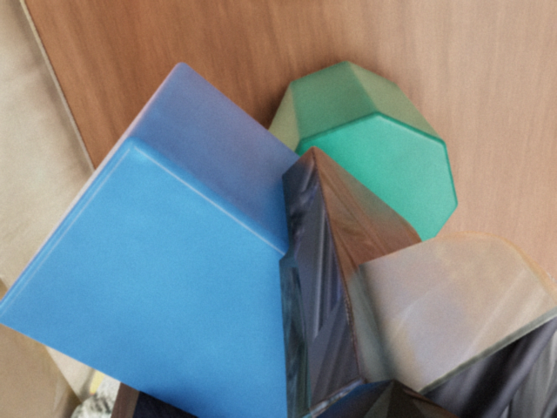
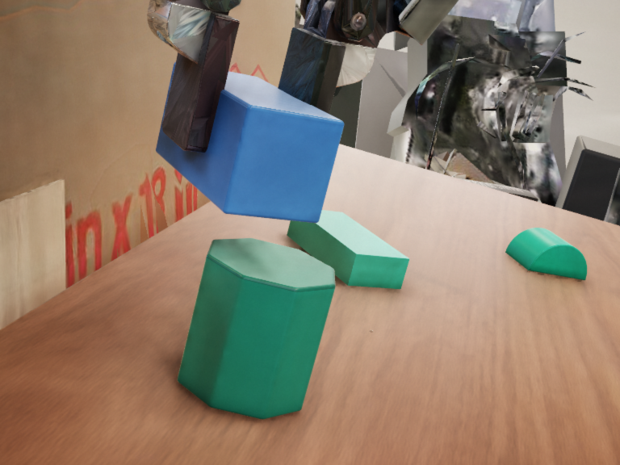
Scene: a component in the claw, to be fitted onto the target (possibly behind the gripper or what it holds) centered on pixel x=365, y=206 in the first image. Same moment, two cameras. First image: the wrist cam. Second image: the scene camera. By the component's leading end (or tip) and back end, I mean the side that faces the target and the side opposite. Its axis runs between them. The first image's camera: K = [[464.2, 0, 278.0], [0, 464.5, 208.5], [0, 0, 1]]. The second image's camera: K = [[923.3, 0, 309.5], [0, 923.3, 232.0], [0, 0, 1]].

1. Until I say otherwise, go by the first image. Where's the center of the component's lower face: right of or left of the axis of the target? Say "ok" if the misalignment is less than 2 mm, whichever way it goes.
Left
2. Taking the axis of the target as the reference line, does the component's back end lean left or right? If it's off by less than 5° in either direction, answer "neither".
neither
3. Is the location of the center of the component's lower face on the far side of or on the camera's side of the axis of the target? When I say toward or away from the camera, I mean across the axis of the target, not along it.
Camera's side
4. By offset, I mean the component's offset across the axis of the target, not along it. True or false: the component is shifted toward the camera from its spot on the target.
True
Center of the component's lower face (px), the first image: (273, 236)
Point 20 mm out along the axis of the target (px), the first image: (387, 266)
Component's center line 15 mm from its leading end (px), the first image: (274, 294)
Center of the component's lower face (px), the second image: (231, 186)
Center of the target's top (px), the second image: (273, 261)
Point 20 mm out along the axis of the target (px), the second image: (290, 195)
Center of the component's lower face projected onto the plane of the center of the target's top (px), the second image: (219, 236)
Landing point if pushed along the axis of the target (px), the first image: (271, 191)
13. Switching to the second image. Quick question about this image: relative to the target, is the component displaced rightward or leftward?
It's displaced leftward.
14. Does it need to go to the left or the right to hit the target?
right
